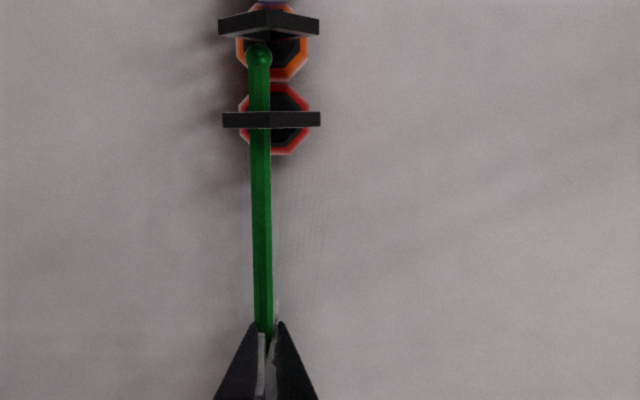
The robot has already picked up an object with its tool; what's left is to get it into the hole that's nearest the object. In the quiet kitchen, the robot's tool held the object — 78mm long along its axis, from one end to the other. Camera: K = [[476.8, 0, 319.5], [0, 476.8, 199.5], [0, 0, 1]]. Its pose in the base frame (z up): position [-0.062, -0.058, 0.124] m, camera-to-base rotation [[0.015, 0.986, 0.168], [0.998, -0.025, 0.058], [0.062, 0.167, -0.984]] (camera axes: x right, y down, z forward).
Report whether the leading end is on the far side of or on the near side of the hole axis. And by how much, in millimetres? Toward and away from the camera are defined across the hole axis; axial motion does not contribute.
2.9 mm to the far side
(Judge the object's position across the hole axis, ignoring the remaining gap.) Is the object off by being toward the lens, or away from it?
Away from the lens, 2.9 mm.
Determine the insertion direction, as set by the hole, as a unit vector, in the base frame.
[-1.00, 0.00, 0.00]
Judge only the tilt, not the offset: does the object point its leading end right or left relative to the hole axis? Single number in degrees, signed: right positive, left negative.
1
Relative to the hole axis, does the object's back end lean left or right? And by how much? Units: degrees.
1 degree left
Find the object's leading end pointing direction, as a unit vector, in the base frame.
[-1.00, 0.01, 0.00]
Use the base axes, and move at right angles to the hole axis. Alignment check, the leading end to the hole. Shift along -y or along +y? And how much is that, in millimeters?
2.3 mm +y
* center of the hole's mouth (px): (269, 35)
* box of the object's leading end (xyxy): [245, 41, 270, 45]
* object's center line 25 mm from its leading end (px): (260, 171)
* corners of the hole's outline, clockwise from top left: (237, 35), (267, 29), (300, 35), (270, 40)
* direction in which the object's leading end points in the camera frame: [0.00, -0.99, -0.17]
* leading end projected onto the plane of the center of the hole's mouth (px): (258, 37)
